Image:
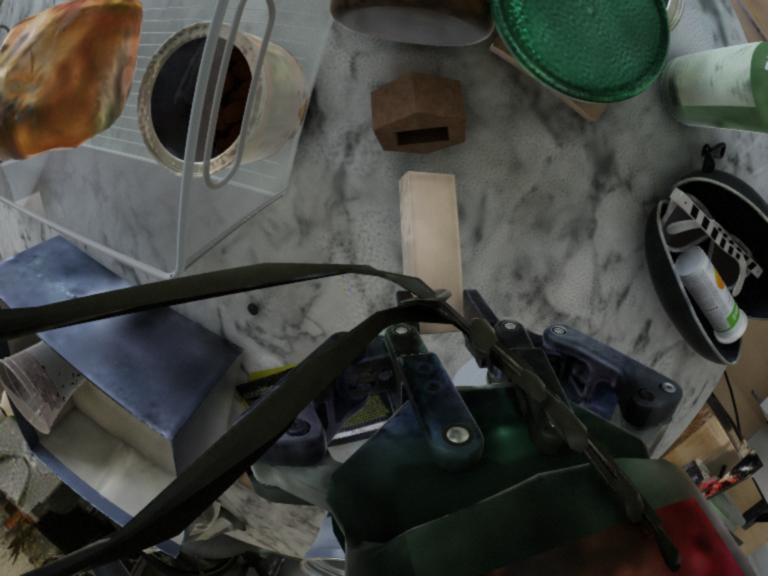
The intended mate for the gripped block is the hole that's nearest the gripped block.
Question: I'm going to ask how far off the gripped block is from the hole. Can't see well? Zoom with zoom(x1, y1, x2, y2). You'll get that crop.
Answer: zoom(250, 40, 570, 360)
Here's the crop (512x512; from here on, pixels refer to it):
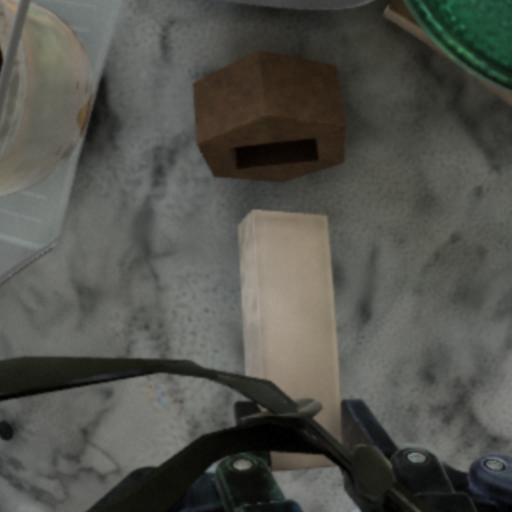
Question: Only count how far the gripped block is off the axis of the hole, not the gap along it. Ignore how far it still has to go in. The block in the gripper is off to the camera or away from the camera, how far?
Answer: Away from the camera, 3 mm.
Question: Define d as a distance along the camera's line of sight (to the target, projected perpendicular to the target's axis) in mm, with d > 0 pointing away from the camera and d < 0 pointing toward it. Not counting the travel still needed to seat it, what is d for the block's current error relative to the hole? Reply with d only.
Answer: 3
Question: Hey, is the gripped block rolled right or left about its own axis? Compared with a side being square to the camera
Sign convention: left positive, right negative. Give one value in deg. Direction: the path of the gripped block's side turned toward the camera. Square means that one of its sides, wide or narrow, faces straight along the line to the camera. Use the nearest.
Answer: -23
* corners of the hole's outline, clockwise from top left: (228, 148), (317, 138), (318, 160), (237, 169)
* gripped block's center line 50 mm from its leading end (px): (292, 381)
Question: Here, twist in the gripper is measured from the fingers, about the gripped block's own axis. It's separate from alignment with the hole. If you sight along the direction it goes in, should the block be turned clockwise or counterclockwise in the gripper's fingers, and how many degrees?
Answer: Counterclockwise, 13 degrees
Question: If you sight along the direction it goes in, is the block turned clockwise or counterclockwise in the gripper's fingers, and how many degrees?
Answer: Clockwise, 13 degrees
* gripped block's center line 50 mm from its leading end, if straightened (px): (295, 381)
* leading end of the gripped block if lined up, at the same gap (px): (281, 216)
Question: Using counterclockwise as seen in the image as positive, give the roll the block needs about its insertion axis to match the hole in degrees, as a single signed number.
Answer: 26
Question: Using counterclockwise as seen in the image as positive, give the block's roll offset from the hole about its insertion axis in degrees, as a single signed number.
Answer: -26
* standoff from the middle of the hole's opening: 21 mm
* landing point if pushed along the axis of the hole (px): (275, 158)
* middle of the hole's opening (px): (275, 154)
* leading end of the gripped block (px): (281, 219)
